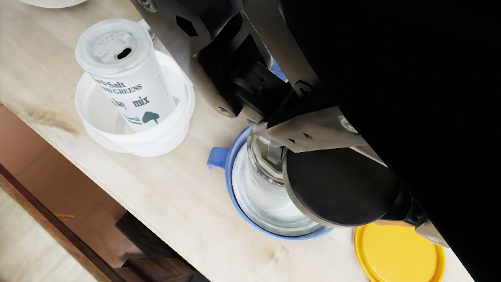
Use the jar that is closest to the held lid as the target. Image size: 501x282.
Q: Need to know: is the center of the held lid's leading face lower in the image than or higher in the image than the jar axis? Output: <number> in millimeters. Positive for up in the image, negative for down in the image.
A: -23

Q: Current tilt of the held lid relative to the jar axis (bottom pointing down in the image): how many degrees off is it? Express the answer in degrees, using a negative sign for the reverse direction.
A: -3

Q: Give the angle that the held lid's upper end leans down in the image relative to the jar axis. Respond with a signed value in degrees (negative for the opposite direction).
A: 3

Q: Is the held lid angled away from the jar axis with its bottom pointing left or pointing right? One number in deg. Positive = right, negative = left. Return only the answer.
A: 2

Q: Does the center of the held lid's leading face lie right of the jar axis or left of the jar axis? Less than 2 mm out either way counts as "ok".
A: Right

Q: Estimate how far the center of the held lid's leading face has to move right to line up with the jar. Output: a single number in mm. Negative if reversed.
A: -16
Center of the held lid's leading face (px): (334, 173)
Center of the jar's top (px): (292, 138)
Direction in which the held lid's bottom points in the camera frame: [-0.01, 0.34, 0.94]
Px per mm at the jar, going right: 1.8
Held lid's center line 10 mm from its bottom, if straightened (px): (342, 166)
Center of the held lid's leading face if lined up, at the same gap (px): (297, 129)
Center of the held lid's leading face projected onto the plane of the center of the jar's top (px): (326, 180)
